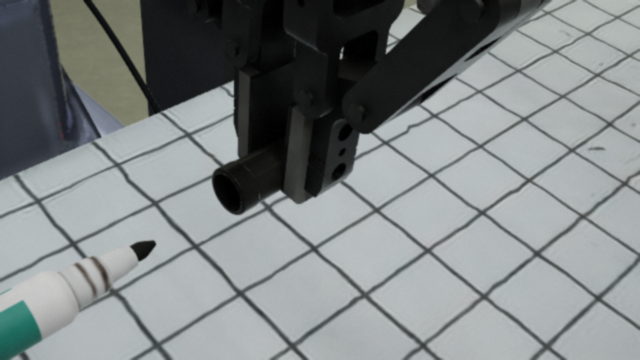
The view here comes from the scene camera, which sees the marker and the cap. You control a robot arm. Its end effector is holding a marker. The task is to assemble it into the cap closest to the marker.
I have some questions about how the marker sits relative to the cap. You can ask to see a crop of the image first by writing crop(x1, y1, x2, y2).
crop(50, 110, 280, 340)
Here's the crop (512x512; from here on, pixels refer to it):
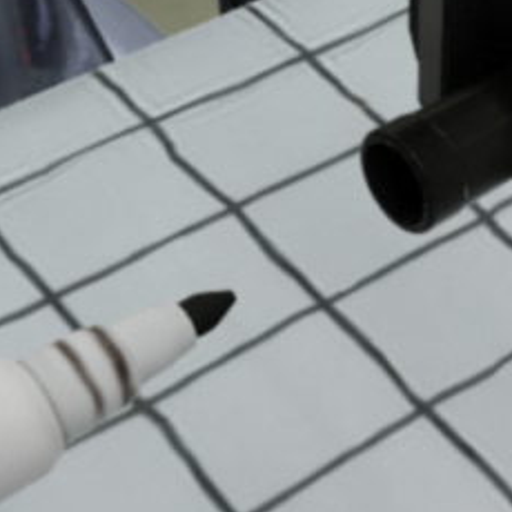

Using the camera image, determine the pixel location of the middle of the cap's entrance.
[394, 184]

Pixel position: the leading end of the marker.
[233, 295]

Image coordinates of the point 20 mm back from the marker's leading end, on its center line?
[100, 369]

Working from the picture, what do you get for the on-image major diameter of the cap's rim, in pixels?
92 px

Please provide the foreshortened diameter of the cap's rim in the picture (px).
44 px

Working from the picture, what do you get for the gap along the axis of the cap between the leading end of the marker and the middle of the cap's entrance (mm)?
25.5 mm

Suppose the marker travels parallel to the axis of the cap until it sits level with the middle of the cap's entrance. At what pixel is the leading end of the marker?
[383, 211]

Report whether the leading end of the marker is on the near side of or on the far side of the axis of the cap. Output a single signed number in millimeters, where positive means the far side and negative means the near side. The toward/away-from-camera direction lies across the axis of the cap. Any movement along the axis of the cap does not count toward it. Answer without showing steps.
6.8

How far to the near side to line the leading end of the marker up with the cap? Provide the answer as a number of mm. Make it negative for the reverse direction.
6.8
